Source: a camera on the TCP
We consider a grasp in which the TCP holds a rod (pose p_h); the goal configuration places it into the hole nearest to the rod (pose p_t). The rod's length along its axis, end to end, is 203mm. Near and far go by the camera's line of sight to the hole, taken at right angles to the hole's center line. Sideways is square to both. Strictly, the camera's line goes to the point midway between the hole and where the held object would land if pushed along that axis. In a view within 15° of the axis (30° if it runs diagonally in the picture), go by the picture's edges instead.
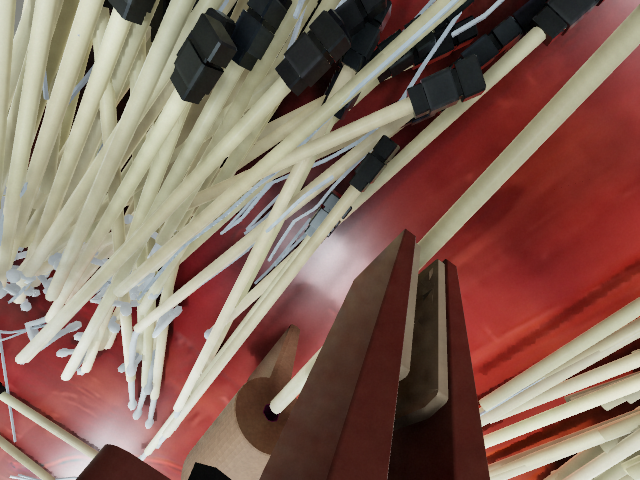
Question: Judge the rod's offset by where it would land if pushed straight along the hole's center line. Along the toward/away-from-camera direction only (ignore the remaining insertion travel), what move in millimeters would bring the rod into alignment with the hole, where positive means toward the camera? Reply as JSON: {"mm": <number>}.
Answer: {"mm": -2.8}
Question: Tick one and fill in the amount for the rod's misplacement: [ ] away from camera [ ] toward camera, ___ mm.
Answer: Toward camera, 2.8 mm
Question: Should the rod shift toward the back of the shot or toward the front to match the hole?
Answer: Toward the back
